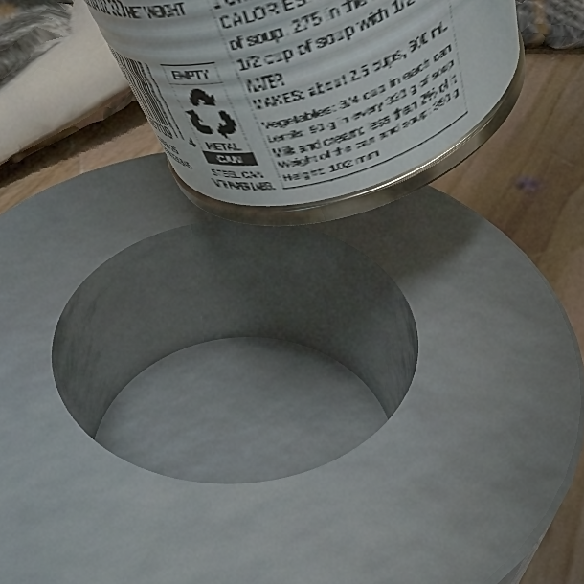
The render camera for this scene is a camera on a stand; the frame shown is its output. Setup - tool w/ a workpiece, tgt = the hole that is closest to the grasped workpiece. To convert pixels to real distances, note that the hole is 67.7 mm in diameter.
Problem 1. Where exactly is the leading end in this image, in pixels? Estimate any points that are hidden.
(338, 103)

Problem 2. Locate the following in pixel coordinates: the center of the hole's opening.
(237, 330)

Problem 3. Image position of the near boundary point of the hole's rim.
(226, 484)

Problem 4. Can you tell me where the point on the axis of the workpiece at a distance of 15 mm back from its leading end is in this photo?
(315, 27)

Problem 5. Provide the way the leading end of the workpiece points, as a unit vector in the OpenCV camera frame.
[0.30, 0.61, 0.73]

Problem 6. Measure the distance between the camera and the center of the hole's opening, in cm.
13.9 cm

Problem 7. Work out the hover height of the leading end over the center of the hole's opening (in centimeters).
2.90 cm

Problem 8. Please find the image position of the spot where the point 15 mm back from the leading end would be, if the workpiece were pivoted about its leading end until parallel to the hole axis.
(343, 22)

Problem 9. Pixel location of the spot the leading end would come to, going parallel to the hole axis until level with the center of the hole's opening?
(330, 228)

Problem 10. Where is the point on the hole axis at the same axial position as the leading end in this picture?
(229, 201)

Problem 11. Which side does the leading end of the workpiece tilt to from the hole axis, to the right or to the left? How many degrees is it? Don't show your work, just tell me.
right, 19 degrees

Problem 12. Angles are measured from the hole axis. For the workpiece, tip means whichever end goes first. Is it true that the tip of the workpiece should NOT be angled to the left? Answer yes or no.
no

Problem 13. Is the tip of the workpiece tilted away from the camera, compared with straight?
Yes

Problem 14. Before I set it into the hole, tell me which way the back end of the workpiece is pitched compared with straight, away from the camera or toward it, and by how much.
Toward the camera by 2°

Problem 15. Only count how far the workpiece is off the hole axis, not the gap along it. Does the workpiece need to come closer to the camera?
Yes.

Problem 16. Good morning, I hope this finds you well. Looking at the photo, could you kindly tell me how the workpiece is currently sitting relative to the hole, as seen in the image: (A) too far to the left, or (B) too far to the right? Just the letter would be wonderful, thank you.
B
